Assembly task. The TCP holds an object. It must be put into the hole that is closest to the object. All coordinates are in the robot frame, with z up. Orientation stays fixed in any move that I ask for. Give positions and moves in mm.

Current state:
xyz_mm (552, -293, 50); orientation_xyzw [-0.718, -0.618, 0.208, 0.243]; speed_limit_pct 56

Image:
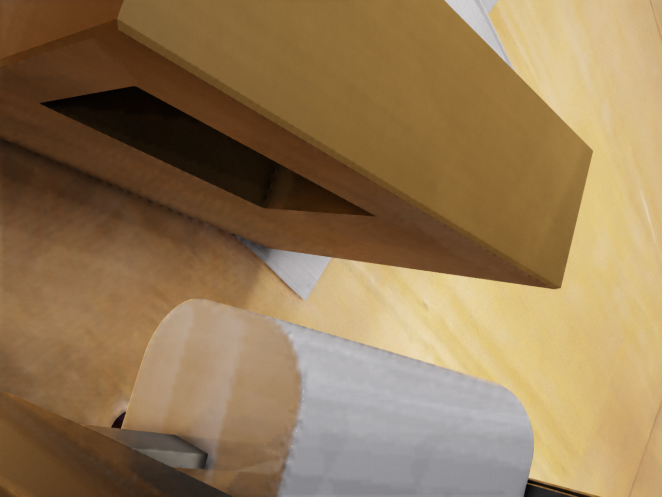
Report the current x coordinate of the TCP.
552
